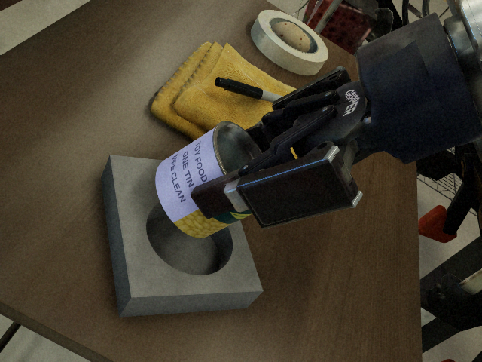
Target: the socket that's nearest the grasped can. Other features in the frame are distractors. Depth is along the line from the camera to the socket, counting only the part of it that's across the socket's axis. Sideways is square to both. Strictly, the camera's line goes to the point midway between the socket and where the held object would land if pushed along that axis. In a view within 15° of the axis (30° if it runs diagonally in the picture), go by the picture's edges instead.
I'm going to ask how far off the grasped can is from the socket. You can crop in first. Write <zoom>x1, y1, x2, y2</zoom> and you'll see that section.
<zoom>80, 60, 310, 290</zoom>
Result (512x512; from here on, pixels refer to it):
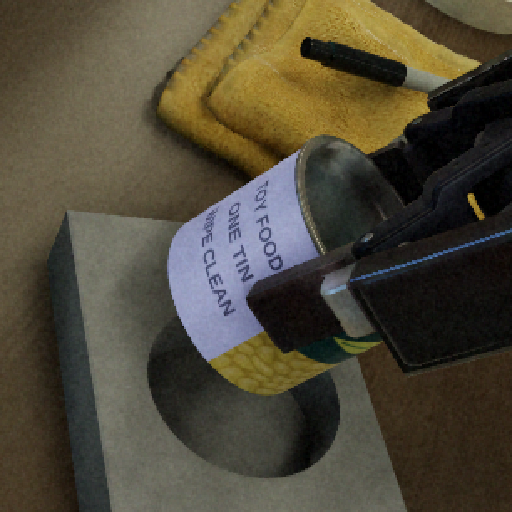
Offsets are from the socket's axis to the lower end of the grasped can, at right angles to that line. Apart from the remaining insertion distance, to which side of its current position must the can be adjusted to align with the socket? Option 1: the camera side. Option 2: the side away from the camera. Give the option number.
1
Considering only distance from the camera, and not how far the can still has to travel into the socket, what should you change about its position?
Move it closer to the camera
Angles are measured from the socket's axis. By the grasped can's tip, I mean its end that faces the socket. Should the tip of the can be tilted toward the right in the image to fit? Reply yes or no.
yes
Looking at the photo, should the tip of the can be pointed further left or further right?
It should be pointed further right.
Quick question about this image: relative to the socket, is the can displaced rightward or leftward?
It's displaced leftward.
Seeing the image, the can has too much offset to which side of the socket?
The left
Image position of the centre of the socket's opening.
(247, 386)
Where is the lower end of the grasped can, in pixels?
(238, 305)
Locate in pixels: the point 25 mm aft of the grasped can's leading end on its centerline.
(295, 273)
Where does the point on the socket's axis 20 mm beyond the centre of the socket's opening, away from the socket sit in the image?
(270, 351)
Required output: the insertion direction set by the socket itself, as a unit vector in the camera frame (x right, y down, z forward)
[-0.44, 0.63, 0.64]
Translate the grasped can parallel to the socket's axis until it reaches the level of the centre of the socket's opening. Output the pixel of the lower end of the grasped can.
(222, 333)
